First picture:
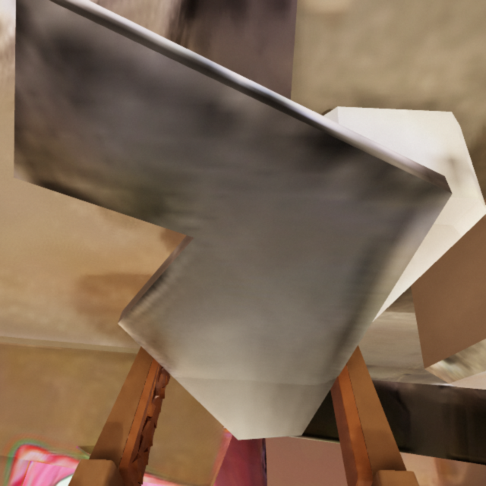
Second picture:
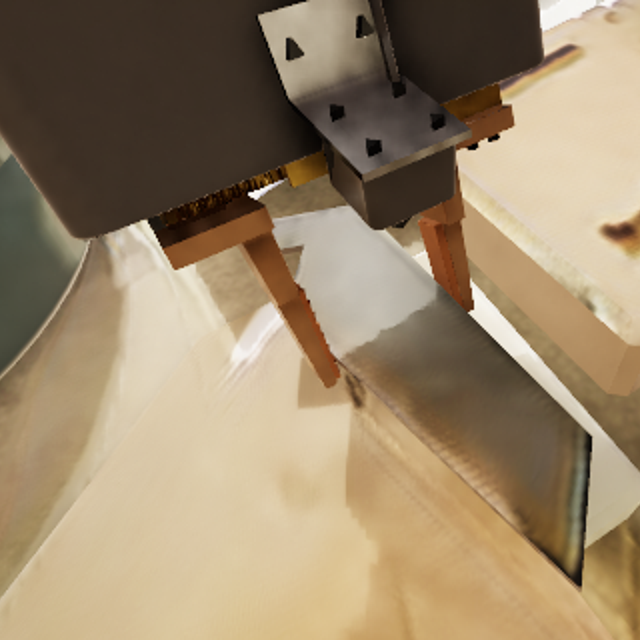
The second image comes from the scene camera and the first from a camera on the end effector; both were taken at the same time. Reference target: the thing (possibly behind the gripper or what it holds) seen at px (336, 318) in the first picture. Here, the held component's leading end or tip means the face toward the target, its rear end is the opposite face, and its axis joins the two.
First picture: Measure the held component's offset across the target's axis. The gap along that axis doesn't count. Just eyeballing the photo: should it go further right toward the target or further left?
It should go further right.

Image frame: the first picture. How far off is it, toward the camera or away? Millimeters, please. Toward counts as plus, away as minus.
+18.2 mm

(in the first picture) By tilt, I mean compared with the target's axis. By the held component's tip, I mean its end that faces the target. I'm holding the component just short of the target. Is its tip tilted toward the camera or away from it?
Away from the camera.

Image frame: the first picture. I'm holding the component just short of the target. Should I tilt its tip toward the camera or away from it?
Toward the camera.

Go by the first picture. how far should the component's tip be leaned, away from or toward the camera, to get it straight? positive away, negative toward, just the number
-9°
